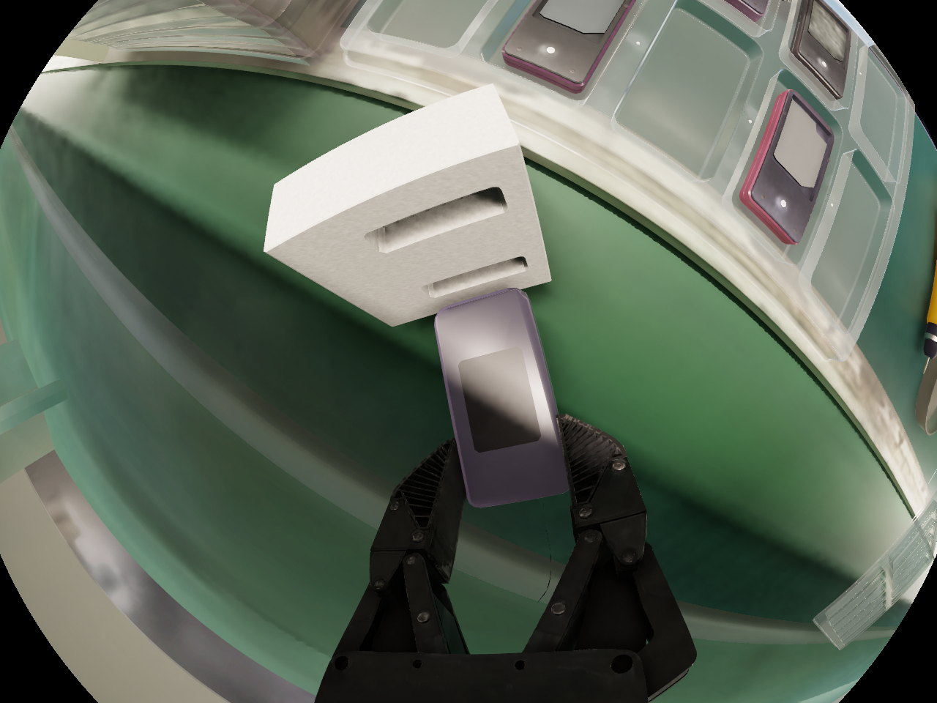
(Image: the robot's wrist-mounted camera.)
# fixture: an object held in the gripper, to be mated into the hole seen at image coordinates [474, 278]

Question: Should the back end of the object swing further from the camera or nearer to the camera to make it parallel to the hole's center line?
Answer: Nearer
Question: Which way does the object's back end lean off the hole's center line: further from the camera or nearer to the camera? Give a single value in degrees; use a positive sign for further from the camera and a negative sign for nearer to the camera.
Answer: 3
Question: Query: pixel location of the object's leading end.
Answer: (479, 299)
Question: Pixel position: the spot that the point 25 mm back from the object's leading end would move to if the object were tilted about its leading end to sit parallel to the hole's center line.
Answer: (488, 341)
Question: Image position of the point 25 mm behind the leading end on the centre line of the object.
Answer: (489, 342)
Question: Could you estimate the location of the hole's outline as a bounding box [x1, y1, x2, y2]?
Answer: [418, 255, 529, 298]
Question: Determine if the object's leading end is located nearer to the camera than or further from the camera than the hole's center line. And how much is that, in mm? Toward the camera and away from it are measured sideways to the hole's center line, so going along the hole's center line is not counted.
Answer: 20.2 mm further
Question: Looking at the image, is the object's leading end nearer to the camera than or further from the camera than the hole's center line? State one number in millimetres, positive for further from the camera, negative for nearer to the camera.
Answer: 20.2
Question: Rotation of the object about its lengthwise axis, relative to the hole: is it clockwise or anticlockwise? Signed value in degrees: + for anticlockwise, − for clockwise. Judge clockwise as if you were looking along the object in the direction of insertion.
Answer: -1
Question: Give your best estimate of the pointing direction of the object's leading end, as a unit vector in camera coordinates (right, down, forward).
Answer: [-0.19, -0.95, 0.24]
